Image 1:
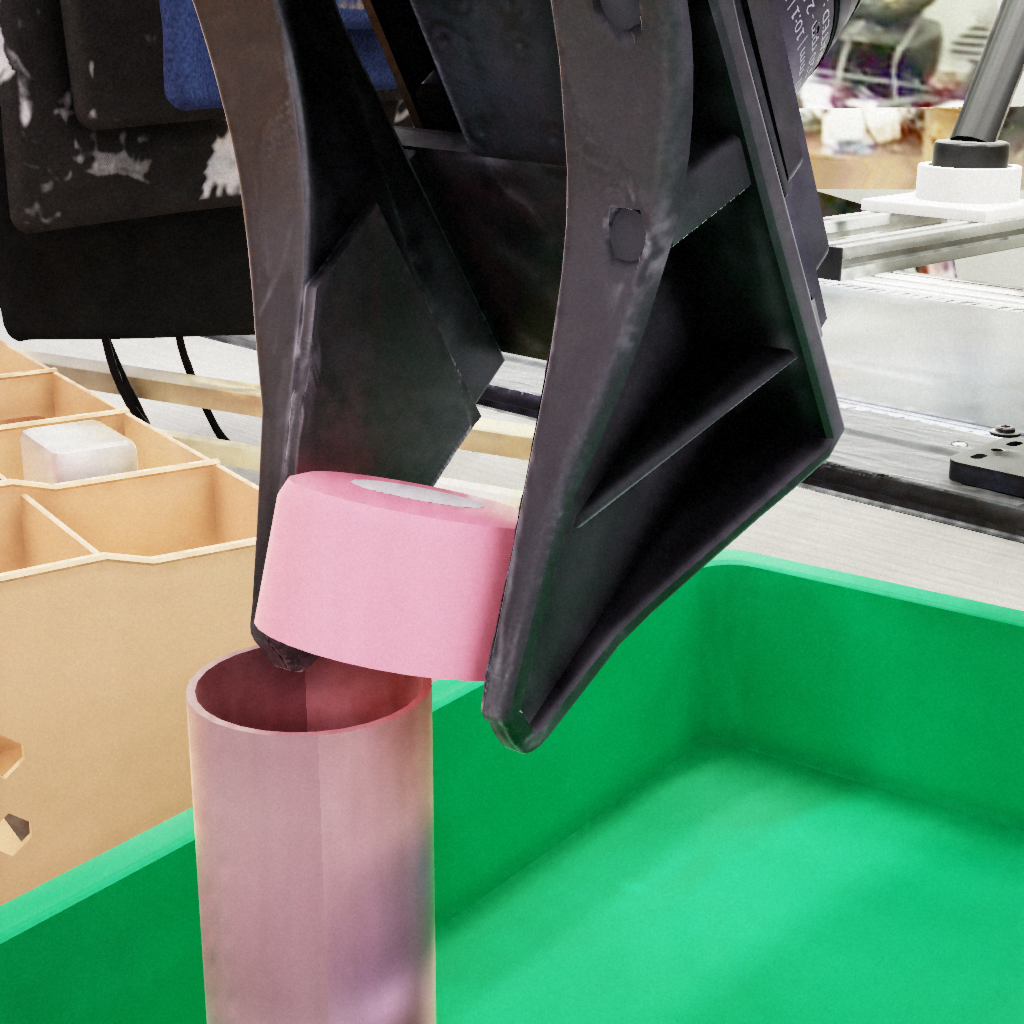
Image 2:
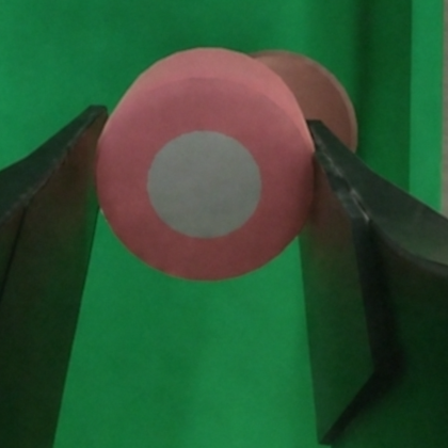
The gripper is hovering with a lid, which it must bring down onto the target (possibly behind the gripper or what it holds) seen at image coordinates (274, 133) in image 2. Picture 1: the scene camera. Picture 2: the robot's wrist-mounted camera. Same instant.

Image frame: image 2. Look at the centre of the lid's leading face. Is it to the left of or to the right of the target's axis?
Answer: left
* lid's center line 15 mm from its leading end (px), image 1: [406, 554]
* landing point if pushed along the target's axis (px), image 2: [209, 140]
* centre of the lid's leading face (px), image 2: [209, 142]
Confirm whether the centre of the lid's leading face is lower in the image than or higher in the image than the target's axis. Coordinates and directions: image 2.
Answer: lower
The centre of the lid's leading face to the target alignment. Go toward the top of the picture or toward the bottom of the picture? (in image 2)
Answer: up
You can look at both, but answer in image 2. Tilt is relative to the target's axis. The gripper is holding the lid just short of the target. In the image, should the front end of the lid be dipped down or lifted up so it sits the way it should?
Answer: down
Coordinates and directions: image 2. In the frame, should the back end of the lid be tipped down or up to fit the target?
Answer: up
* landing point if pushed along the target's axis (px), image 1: [391, 701]
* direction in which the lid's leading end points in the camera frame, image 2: [0.03, -0.21, 0.98]
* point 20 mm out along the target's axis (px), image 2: [284, 136]
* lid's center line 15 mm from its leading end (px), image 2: [206, 166]
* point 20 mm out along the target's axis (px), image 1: [305, 572]
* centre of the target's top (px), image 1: [310, 683]
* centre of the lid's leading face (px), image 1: [389, 643]
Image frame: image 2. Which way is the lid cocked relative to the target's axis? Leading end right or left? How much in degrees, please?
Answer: 2° right
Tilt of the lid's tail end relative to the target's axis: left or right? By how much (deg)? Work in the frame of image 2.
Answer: 2° left
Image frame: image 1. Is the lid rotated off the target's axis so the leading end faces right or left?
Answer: left
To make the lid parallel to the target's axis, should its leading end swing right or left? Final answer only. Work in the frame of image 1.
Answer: right
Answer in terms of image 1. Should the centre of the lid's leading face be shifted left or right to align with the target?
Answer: left
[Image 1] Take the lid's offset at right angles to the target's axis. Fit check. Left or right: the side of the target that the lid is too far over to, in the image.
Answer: Right
